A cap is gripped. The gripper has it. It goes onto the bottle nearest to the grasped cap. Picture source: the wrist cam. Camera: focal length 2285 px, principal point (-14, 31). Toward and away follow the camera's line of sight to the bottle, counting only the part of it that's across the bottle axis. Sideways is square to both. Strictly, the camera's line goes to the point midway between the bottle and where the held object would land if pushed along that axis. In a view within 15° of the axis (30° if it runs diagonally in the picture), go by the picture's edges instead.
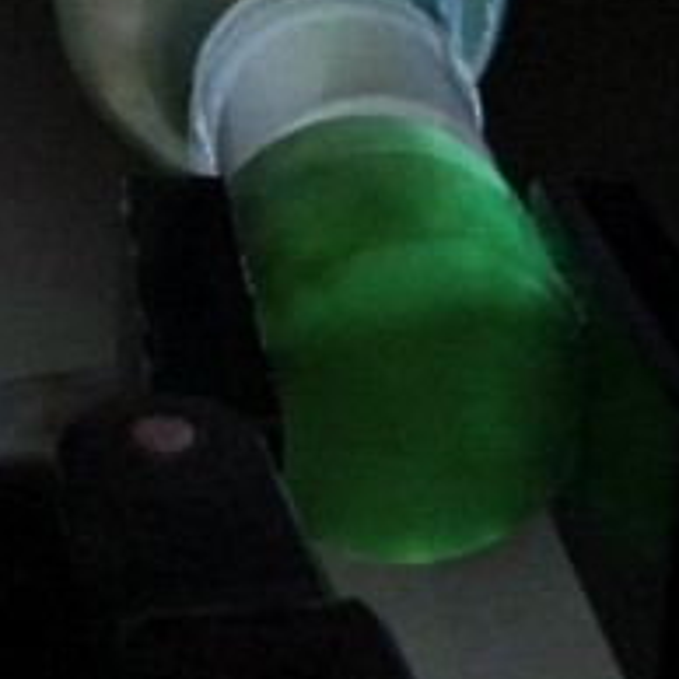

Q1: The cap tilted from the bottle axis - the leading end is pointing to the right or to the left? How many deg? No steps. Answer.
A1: 1 degree left
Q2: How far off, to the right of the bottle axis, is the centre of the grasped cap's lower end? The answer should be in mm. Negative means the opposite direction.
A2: -1.9
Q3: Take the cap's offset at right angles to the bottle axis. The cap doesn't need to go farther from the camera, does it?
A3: No, it doesn't.
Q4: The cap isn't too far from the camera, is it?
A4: Yes, it is.
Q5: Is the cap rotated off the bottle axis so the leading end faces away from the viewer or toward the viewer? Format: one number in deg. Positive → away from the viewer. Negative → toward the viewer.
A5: -3
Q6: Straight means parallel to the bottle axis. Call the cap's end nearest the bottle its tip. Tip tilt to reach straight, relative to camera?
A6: 3° away from the camera.
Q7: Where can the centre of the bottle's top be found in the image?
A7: (370, 225)
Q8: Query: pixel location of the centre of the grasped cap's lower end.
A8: (358, 265)
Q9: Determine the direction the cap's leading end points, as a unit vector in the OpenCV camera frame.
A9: [-0.01, -0.33, 0.94]
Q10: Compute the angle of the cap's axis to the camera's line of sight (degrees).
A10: 27
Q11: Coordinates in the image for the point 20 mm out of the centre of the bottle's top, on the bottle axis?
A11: (411, 335)
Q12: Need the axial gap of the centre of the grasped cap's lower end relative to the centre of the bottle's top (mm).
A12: 1.0
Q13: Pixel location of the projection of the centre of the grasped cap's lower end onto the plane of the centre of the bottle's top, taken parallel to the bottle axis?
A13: (357, 260)
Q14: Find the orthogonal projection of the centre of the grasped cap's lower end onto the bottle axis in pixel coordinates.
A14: (372, 230)
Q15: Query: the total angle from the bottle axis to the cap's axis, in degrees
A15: 3
